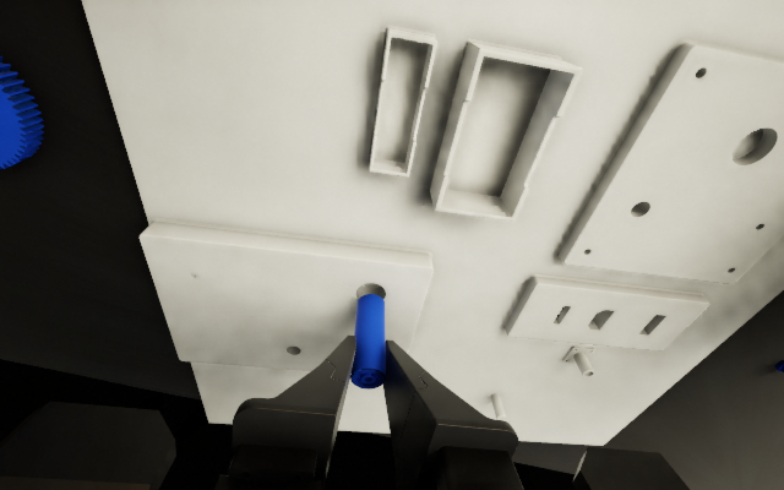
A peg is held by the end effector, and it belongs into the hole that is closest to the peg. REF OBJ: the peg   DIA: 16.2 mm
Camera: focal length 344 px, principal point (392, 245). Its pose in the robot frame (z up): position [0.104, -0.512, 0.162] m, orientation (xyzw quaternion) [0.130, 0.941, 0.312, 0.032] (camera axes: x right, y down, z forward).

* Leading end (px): (370, 303)
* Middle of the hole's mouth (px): (370, 294)
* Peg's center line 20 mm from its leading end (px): (369, 330)
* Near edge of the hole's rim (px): (371, 283)
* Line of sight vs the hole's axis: 45°
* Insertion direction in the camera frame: [-0.02, -0.60, 0.80]
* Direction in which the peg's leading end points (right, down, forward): [-0.03, -0.58, 0.81]
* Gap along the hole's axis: 2 mm
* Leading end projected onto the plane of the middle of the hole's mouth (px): (370, 301)
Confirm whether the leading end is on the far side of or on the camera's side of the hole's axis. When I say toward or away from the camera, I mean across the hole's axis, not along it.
Far side
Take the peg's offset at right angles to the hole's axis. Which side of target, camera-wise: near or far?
Far.
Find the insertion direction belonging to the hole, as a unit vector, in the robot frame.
[0.00, 0.00, -1.00]
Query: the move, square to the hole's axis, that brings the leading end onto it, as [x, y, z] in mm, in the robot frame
[-1.6, -5.4, 0.0]
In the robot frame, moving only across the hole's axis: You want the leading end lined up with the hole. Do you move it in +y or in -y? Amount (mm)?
5 mm -y
